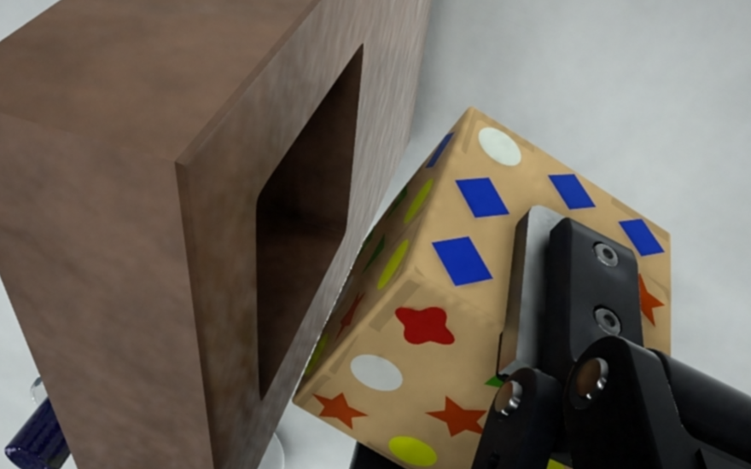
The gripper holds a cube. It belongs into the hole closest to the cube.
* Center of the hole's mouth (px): [312, 221]
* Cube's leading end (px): [376, 251]
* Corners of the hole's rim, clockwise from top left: [365, 35], [346, 232], [259, 407], [253, 202]
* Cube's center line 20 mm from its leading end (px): [454, 298]
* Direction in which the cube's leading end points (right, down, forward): [-0.85, -0.52, -0.11]
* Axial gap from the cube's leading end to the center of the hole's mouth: 15 mm
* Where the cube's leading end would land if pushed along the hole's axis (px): [308, 231]
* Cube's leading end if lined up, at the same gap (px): [379, 240]

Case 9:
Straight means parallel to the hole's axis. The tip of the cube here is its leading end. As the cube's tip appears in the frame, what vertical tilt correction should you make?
Tip tilted down

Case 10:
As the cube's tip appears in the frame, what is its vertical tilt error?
Tip tilted up

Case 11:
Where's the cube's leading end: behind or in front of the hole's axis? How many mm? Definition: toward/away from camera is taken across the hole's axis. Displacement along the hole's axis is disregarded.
1 mm in front

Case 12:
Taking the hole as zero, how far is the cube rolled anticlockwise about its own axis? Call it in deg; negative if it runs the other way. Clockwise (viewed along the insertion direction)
1

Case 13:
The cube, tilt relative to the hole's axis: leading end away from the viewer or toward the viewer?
Toward

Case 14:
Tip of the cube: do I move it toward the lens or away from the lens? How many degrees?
Away from the lens, 16°
